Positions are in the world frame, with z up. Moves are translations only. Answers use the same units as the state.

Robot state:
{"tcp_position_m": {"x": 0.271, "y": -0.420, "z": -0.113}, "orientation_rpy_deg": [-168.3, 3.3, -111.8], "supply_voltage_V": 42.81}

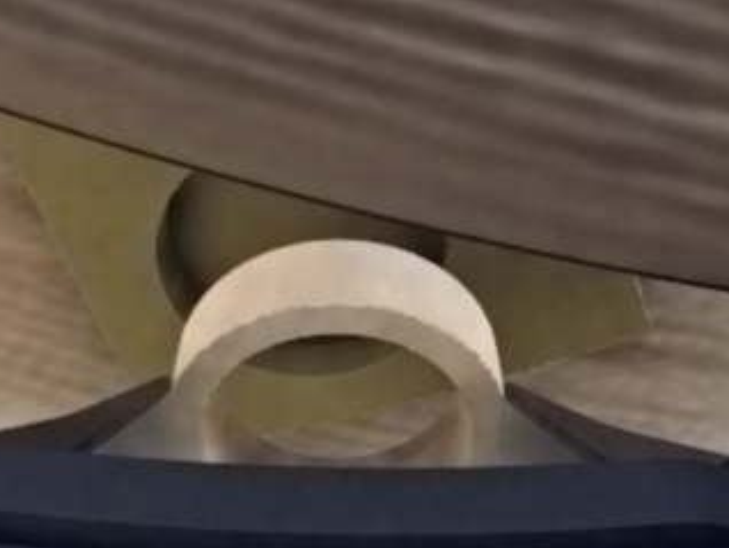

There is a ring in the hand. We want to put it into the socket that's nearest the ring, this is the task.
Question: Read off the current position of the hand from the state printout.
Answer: {"x": 0.271, "y": -0.420, "z": -0.113}
